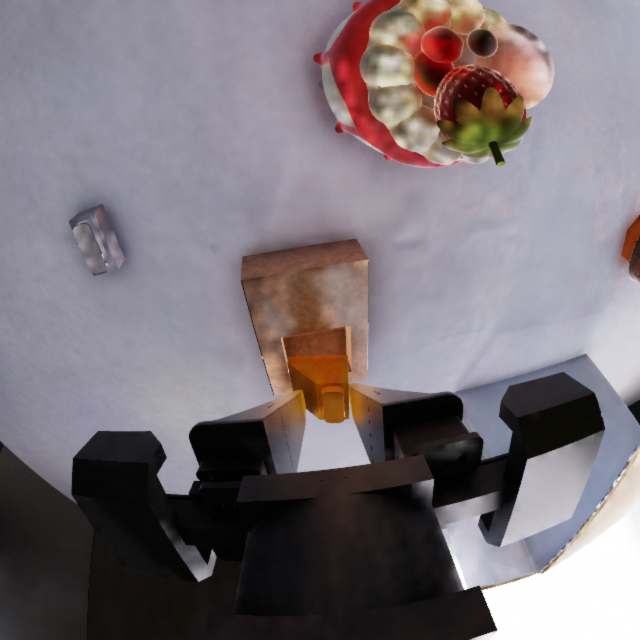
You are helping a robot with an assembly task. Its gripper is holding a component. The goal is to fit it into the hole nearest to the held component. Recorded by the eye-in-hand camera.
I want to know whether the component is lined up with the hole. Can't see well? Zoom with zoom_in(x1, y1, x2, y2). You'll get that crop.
zoom_in(220, 310, 370, 460)
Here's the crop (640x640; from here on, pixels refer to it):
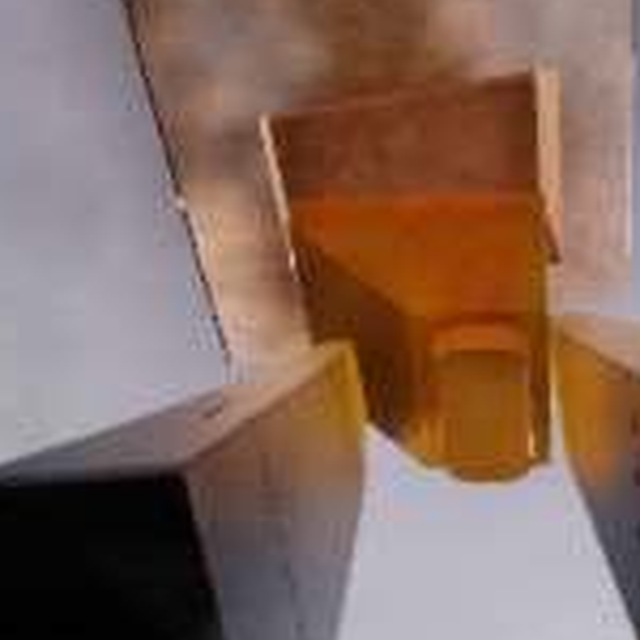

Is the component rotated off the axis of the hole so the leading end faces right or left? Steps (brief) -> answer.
Leading end at (426, 281)
20 mm back along its center line: (420, 402)
If it were straight, that would be at (453, 402)
The difference has a component of 32.5 px left
At about 8.25 px/mm, that's 32.5 / 8.25 = 3.9 mm
Its back end leans asin(3.9 / 20) = 11° that way, so its leading end points right
Answer: right

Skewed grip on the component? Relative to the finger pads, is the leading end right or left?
right

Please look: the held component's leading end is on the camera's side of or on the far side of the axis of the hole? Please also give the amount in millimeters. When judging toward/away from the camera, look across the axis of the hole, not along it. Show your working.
Leading end at (426, 281), hole at (421, 196)
Gap along the axis ≈ 3.8 mm
Pushed straight in, it lands at (422, 260)
Its miss has a component of 62.2 px away from the camera
Scale that way ≈ 5.21 px/mm
Offset = 62.2 / 5.21 = 11.9 mm
Answer: far side, 11.9 mm

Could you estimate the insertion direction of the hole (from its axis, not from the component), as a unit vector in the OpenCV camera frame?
[-0.16, -0.62, 0.76]
